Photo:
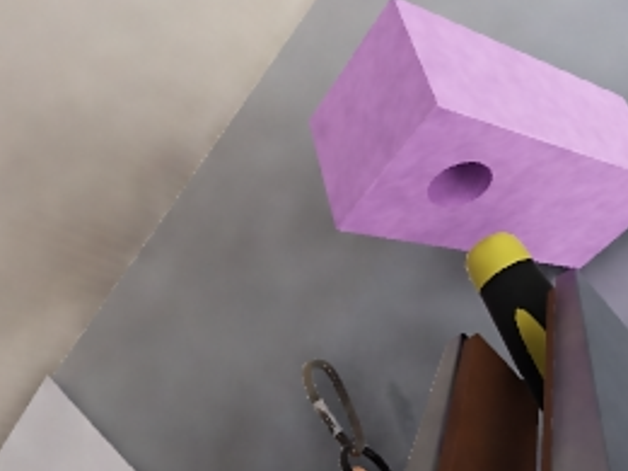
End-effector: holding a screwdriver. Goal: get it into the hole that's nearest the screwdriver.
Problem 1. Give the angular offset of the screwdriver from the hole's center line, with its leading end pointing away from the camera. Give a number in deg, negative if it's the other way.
-10
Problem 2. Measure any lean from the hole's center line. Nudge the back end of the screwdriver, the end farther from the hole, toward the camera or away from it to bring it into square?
Toward the camera
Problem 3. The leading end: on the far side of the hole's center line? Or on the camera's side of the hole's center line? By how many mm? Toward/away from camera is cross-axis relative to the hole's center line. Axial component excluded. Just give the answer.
Far side, 3.6 mm
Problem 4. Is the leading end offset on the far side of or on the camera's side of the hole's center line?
Far side
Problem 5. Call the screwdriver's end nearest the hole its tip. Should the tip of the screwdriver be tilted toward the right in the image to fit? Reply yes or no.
yes
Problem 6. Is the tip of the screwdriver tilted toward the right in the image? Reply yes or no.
no
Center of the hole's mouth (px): [460, 185]
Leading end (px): [484, 242]
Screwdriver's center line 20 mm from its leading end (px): [533, 320]
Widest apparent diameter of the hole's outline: 68 px
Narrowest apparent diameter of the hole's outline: 40 px
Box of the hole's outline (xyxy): [427, 162, 492, 207]
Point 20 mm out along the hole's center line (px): [489, 257]
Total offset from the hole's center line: 3.6 mm
